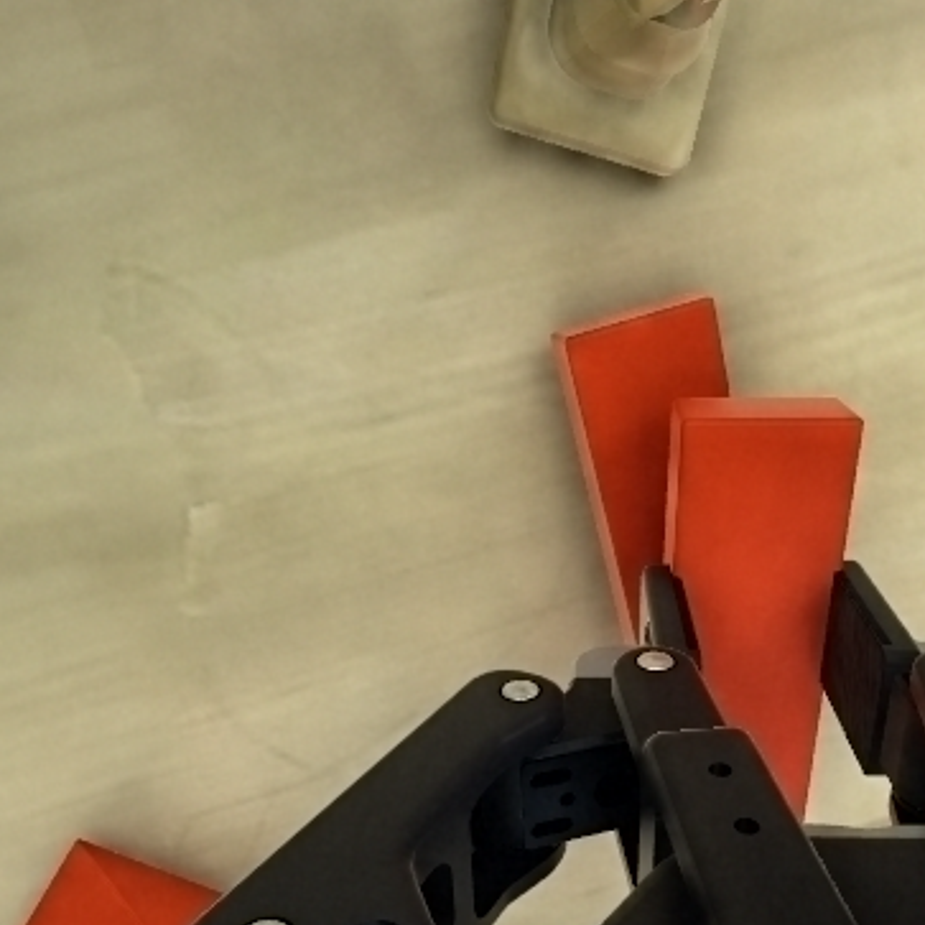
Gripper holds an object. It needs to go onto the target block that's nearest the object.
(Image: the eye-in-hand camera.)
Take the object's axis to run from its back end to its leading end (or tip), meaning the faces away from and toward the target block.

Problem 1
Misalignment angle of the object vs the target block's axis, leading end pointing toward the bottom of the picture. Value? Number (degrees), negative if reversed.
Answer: -6
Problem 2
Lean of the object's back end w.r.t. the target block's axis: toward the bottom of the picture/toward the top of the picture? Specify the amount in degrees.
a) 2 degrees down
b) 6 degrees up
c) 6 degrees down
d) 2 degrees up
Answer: c
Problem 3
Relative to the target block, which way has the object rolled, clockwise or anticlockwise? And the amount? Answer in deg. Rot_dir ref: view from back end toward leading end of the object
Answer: 13 degrees clockwise
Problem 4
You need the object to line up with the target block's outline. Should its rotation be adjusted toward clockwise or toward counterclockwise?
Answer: It should be adjusted toward counterclockwise.
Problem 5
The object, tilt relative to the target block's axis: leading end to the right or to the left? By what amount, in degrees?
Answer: 12 degrees right
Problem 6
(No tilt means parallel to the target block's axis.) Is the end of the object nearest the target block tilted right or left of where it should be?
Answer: right
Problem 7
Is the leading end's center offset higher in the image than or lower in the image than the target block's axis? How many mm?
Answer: 13.6 mm lower
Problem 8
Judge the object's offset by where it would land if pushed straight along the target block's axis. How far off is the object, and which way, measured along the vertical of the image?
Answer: 13.6 mm toward the bottom
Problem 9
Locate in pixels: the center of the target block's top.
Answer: (685, 538)
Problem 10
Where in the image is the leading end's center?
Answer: (734, 620)
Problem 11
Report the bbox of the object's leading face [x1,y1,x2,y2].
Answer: [649, 395, 840, 800]
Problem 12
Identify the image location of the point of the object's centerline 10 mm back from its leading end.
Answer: (744, 645)
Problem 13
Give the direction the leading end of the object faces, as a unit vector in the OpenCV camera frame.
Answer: [0.00, -0.44, 0.90]
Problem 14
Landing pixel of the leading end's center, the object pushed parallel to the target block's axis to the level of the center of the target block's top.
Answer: (711, 598)
